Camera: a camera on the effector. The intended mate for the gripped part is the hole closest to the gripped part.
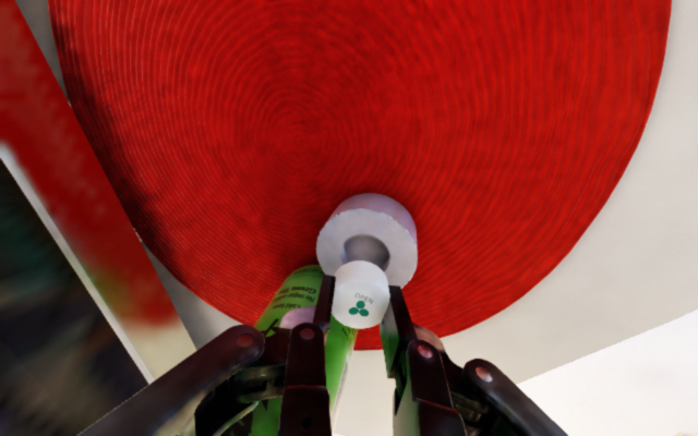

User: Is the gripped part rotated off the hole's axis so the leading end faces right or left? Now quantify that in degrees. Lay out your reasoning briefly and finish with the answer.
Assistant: Leading end at [359, 283]
10 mm back along its center line: [359, 295]
If it were straight, that would be at [355, 296]
The difference has a component of 3.7 px right
At about 2.01 px/mm, that's 3.7 / 2.01 = 1.8 mm
Its tail end leans asin(1.8 / 10) = 10° that way, so its leading end points left
Final answer: 10 deg left
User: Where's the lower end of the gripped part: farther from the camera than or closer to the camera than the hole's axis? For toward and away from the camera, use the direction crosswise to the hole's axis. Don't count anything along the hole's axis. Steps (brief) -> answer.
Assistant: Leading end at [359, 283], hole at [364, 256]
Gap along the axis ≈ 22.7 mm
Pushed straight in, it lands at [366, 260]
Its miss has a component of 3.5 px farther from the camera
Scale that way ≈ 1.36 px/mm
Offset = 3.5 / 1.36 = 2.6 mm
Final answer: farther
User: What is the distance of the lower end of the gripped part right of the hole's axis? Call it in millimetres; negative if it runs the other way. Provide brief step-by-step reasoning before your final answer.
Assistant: Leading end at [359, 283], hole at [364, 256]
Gap along the axis ≈ 22.7 mm
Pushed straight in, it lands at [366, 260]
Its miss has a component of 2.6 px right
Scale that way ≈ 1.63 px/mm
Offset = 2.6 / 1.63 = 1.6 mm
Final answer: 1.6
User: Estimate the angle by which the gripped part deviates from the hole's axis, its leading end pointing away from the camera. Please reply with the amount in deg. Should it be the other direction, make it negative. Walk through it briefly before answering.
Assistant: Leading end at [359, 283]
10 mm back along its center line: [359, 295]
If it were straight, that would be at [355, 296]
The difference has a component of 1.3 px closer to the camera
At about 1.54 px/mm, that's 1.3 / 1.54 = 0.8 mm
Its tail end leans asin(0.8 / 10) = 5° that way, so its leading end points farther from the camera
Final answer: 5
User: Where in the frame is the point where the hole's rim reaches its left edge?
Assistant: [340, 249]
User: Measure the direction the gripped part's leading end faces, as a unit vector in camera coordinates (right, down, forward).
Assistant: [0.02, -0.36, 0.93]
